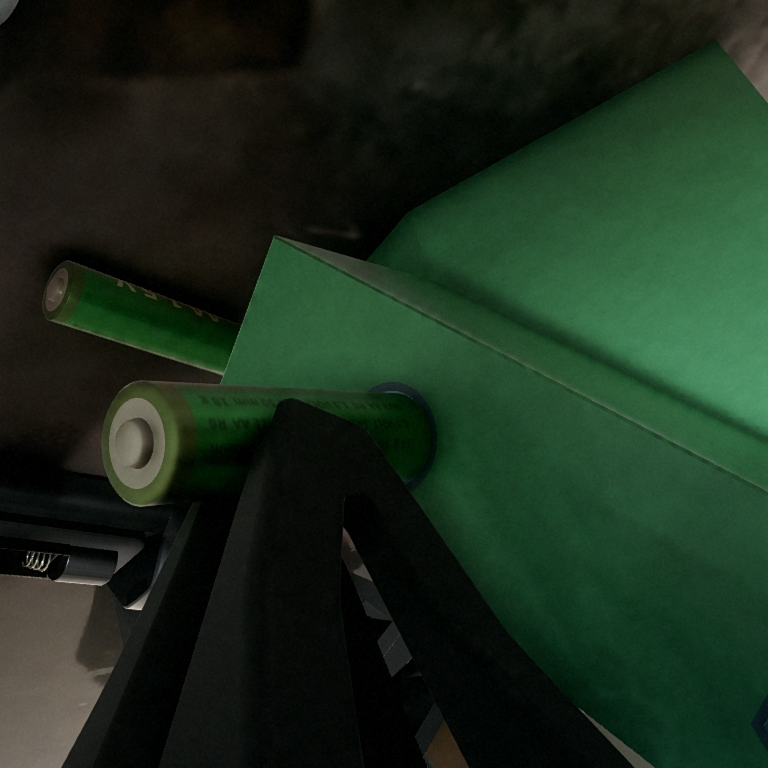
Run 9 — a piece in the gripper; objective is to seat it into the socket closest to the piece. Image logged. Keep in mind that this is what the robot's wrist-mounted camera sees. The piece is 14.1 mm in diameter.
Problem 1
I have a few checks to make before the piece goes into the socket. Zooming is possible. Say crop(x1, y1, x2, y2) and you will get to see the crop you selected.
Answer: crop(140, 270, 530, 660)
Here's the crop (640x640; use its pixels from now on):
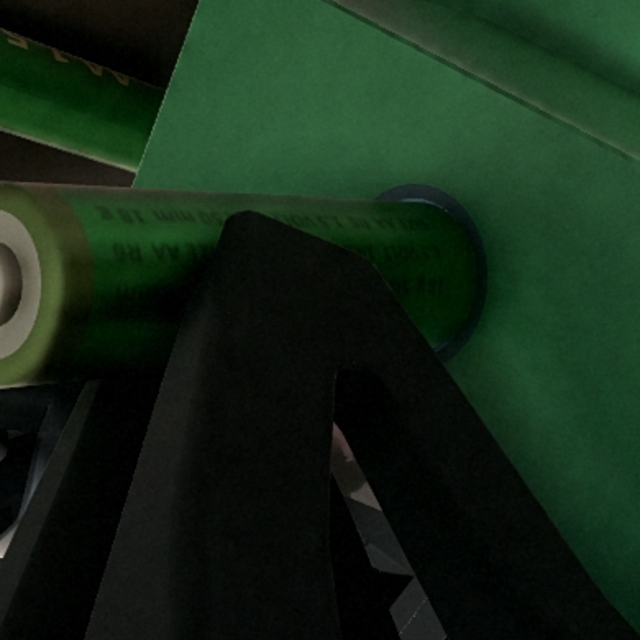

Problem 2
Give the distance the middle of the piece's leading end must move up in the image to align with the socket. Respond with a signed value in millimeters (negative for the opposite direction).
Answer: 0

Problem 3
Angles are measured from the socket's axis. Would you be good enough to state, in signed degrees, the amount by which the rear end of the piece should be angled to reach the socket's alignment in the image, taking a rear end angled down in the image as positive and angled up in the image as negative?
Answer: -1.9°

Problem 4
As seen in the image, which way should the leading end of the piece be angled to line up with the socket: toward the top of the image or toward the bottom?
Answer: bottom

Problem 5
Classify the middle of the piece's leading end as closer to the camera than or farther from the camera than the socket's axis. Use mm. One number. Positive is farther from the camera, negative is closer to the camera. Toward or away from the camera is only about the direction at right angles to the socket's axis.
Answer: -2

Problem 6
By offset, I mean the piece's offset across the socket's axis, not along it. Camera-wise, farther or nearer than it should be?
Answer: Nearer

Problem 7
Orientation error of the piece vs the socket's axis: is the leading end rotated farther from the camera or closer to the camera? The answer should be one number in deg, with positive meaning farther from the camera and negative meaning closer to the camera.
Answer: 1.2

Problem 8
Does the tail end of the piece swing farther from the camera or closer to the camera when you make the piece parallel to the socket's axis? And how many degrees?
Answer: Farther, 1.2 deg
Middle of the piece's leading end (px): (420, 275)
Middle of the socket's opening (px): (410, 277)
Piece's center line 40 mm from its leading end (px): (94, 282)
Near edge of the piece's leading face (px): (481, 277)
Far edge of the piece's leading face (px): (363, 274)
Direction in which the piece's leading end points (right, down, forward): [0.61, 0.04, 0.79]
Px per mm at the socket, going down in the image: 10.3

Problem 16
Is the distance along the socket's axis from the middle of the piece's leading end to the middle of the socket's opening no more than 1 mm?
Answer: Yes
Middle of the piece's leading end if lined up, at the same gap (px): (407, 277)
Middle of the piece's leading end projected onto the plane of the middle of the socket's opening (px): (423, 275)
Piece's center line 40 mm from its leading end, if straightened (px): (88, 264)
